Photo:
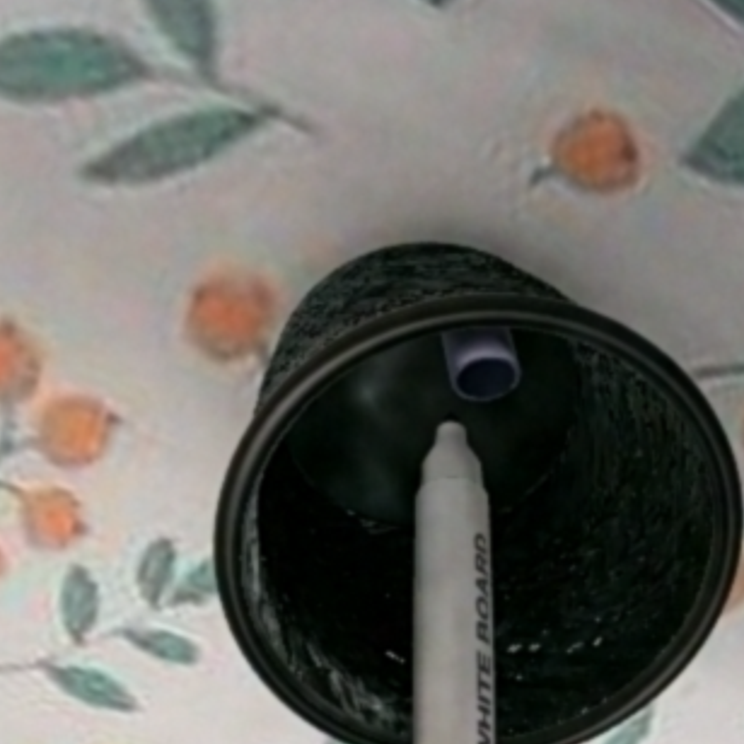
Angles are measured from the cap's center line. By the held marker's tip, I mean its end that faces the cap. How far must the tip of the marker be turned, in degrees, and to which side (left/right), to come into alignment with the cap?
7 degrees, left
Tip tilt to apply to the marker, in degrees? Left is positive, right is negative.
+7°
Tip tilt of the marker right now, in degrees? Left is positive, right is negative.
-7°
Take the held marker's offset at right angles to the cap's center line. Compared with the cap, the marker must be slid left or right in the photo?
Right
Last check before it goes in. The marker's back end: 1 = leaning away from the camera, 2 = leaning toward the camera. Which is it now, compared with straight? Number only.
2
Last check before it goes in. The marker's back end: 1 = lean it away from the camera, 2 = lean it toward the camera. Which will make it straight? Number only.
1
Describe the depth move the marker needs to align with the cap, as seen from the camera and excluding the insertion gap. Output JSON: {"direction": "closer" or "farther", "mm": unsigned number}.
{"direction": "closer", "mm": 6.2}
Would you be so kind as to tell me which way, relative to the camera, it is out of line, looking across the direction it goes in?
Away from the camera
